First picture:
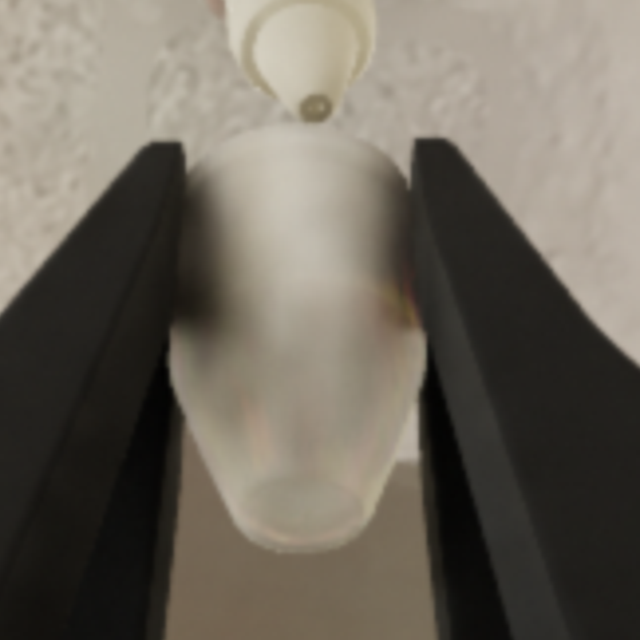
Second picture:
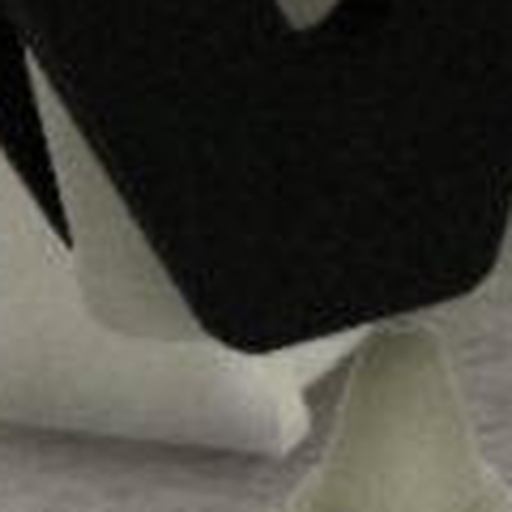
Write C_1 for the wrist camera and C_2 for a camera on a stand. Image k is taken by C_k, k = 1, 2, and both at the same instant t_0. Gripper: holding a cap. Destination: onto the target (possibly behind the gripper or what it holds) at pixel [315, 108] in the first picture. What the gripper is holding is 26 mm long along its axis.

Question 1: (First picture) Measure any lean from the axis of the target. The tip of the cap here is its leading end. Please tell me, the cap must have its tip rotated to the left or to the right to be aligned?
To the left.

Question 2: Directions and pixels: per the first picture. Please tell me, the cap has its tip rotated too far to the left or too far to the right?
Too far to the right.

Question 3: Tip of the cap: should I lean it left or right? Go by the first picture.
Left.

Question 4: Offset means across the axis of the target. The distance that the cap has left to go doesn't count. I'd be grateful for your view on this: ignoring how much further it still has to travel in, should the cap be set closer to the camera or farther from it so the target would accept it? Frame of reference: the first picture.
closer

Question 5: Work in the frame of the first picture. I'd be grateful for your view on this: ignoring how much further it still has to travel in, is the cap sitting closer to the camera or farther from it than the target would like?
farther

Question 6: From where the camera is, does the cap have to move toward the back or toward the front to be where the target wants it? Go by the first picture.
front

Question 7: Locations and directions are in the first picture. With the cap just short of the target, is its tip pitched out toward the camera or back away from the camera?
Out toward the camera

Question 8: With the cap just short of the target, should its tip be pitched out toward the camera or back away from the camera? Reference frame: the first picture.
Back away from the camera

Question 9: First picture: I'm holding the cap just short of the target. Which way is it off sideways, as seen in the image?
Left.

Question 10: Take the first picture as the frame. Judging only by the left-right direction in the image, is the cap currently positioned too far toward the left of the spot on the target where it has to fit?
Yes

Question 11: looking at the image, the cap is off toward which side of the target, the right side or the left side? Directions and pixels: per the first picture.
the left side
